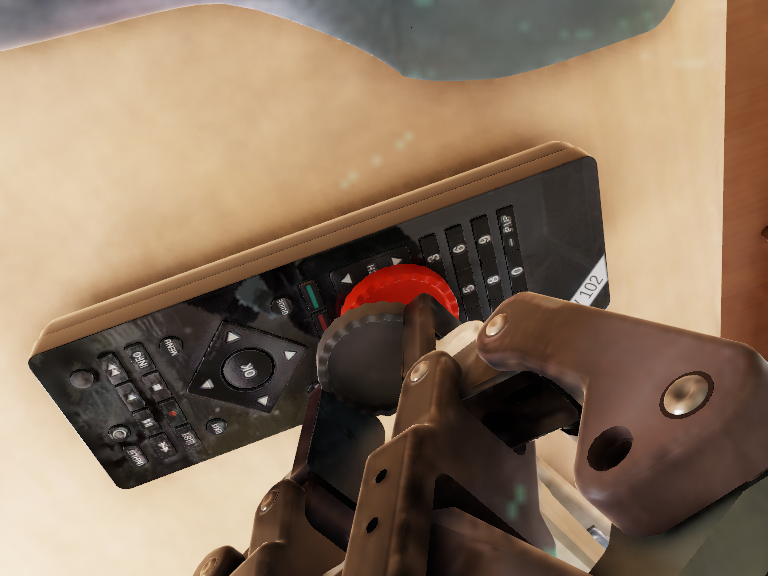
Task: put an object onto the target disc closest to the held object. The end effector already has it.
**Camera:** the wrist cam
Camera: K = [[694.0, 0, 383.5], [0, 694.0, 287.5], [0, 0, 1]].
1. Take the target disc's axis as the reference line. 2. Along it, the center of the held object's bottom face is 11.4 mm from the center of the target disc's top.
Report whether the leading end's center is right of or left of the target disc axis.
left
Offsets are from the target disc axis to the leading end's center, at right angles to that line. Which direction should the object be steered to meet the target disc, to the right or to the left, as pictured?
It should be steered to the right.
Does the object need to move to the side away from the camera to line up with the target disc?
Yes
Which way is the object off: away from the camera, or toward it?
toward
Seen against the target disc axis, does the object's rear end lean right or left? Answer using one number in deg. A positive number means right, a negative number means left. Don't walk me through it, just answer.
-7
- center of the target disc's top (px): [402, 326]
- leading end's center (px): [380, 353]
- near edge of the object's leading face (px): [358, 304]
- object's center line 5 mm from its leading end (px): [382, 365]
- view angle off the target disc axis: 37 deg
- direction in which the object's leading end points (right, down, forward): [-0.12, -0.53, 0.84]
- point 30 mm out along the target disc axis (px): [434, 394]
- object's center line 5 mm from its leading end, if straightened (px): [384, 364]
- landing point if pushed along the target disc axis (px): [370, 329]
